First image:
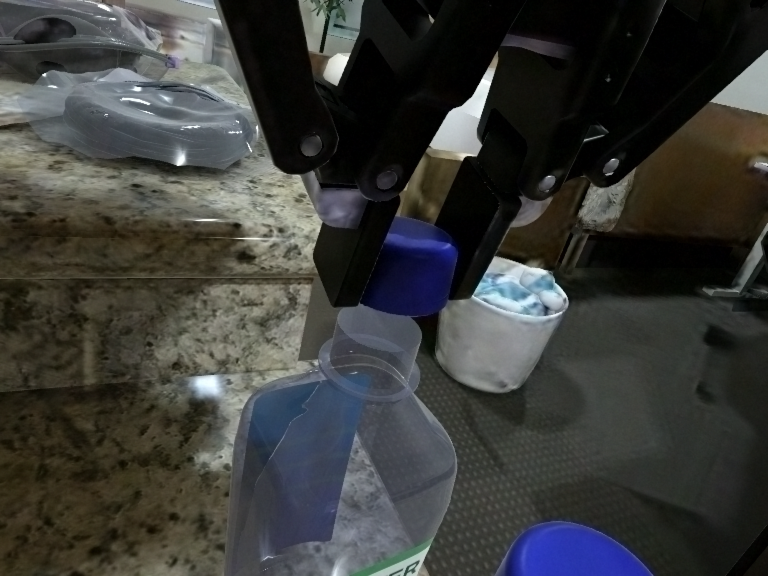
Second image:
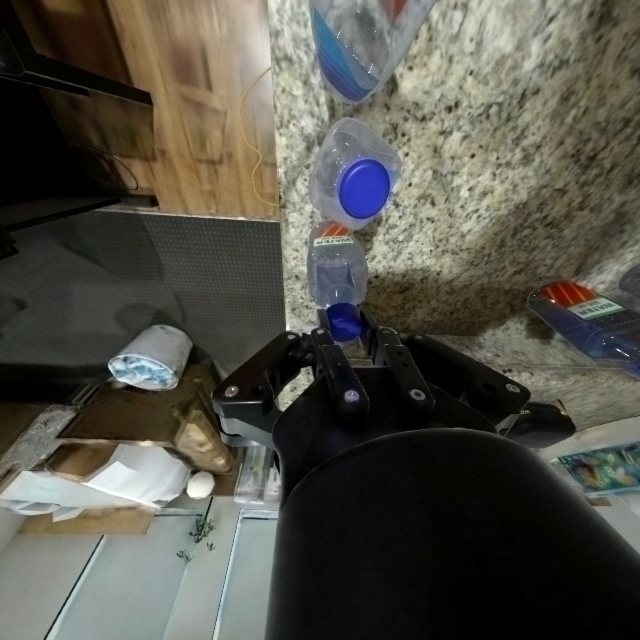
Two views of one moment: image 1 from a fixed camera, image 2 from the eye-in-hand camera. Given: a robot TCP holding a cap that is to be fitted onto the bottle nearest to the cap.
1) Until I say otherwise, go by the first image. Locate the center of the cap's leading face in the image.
(394, 290)
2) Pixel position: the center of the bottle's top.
(380, 325)
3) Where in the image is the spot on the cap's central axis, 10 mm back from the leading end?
(401, 259)
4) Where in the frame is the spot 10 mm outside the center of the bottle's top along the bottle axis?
(387, 296)
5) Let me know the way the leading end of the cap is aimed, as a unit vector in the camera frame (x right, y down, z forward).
[-0.17, 0.88, 0.43]
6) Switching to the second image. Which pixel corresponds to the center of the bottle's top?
(342, 307)
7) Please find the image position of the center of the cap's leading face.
(341, 316)
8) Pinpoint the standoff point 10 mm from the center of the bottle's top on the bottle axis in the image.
(343, 314)
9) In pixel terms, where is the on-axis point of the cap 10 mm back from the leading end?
(342, 324)
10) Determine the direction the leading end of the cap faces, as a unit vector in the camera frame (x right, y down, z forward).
[-0.04, -0.69, 0.72]
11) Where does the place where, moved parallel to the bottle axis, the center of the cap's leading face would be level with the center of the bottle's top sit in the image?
(340, 308)
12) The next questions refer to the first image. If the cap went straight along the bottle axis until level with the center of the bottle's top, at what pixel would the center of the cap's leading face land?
(385, 324)
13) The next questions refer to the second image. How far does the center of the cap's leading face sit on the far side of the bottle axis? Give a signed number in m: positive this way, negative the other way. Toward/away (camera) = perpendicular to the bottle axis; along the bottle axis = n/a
0.0000
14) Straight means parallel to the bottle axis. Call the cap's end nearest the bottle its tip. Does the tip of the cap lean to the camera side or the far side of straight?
It leans to the camera side, by 4°.
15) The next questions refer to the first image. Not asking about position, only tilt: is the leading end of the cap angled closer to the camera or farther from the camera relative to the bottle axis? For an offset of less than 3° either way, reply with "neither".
neither
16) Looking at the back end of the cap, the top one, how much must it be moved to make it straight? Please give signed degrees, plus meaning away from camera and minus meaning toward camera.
-2°
